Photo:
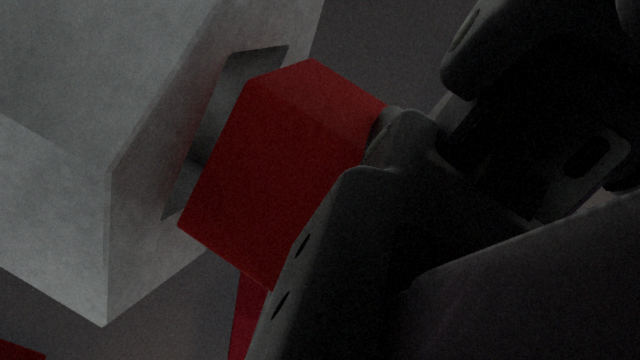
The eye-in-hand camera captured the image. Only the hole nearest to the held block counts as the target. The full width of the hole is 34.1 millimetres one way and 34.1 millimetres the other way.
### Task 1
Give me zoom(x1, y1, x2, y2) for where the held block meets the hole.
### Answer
zoom(60, 0, 410, 350)
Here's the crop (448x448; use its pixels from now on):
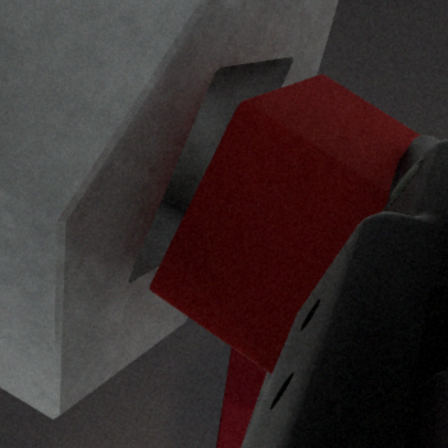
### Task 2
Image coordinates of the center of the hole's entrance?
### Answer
(216, 162)
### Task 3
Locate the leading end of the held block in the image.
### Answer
(239, 175)
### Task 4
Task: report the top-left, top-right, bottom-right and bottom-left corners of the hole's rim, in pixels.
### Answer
(216, 67), (295, 56), (216, 233), (126, 285)
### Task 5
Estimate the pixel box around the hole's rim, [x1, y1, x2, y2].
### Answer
[126, 56, 295, 285]
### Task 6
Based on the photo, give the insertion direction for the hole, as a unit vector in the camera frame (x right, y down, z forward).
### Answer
[-0.87, -0.47, 0.14]
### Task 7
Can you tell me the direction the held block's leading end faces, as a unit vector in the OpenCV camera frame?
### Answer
[-0.83, -0.54, 0.15]
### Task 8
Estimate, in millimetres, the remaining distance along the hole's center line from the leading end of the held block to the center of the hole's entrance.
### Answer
5.2 mm
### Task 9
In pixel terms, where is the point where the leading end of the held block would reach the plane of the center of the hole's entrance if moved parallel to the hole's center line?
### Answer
(209, 159)
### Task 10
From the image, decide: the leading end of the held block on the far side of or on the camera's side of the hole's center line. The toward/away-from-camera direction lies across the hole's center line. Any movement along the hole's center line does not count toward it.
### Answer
camera's side
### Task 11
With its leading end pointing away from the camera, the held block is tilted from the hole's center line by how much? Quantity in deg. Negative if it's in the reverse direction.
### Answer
1
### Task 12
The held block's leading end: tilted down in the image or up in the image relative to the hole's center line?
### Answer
up
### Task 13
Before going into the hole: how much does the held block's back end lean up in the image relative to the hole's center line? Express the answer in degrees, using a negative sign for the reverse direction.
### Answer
-5
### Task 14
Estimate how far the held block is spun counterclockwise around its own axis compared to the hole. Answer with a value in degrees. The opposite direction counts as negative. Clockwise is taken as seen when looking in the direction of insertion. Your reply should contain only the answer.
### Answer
5
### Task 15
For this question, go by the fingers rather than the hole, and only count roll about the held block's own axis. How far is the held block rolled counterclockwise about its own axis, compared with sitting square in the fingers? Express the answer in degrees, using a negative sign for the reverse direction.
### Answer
9
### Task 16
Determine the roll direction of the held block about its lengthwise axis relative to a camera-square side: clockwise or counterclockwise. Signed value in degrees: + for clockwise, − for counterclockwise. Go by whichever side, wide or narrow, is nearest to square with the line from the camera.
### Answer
-24
